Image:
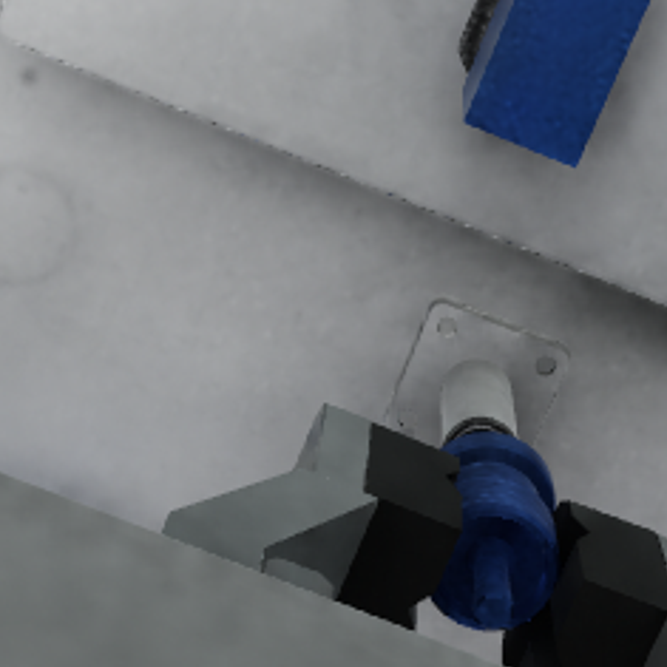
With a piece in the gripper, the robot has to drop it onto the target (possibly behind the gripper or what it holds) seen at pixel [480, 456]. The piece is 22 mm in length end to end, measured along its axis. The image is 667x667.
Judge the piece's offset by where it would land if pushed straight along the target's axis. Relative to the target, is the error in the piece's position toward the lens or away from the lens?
Away from the lens
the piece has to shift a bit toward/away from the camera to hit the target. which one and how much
toward, 3.3 mm
